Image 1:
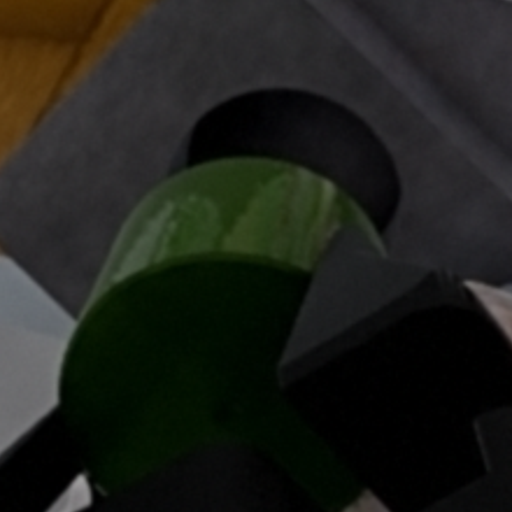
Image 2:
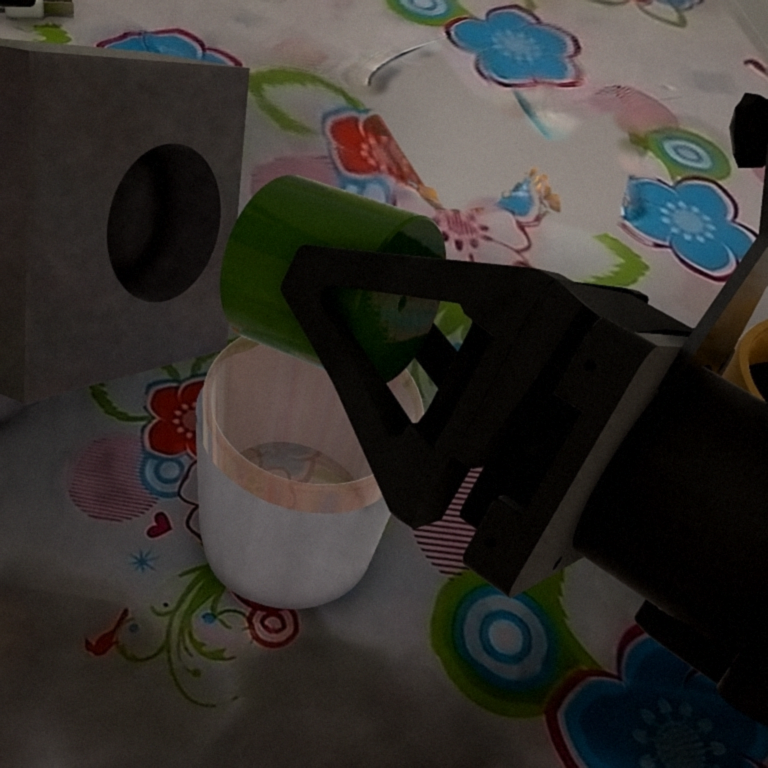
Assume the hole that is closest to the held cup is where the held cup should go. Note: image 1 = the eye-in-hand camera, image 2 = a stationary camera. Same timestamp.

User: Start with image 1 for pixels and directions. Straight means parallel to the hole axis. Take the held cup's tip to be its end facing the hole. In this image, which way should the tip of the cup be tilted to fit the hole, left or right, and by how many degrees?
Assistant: Right, 4 degrees
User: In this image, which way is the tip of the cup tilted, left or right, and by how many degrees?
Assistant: Left, 4 degrees
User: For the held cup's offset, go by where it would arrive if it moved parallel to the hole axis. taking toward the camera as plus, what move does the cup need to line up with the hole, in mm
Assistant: +2.3 mm
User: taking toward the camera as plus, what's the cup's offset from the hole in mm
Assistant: -2.3 mm
